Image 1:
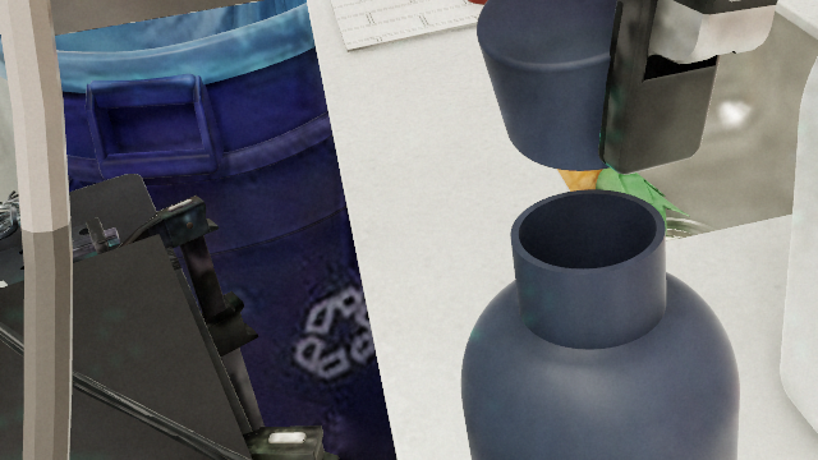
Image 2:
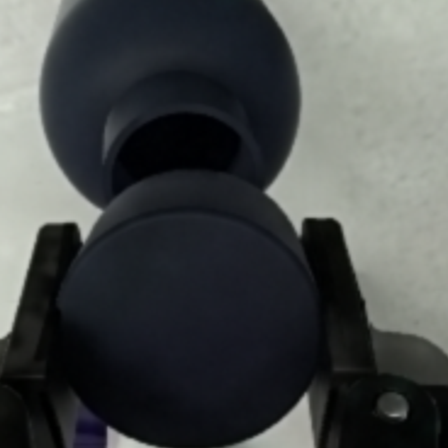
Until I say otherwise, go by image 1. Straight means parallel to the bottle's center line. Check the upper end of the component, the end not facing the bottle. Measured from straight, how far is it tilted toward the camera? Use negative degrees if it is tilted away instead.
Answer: 12°

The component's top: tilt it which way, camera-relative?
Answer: Away from the camera.

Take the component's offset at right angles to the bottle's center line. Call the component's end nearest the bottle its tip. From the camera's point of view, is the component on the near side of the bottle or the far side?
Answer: The far side.

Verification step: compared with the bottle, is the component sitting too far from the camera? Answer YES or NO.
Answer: YES

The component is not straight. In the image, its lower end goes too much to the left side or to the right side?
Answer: right

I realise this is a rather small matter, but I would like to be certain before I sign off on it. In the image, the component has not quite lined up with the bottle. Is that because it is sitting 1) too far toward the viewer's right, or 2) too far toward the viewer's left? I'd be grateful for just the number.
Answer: 1
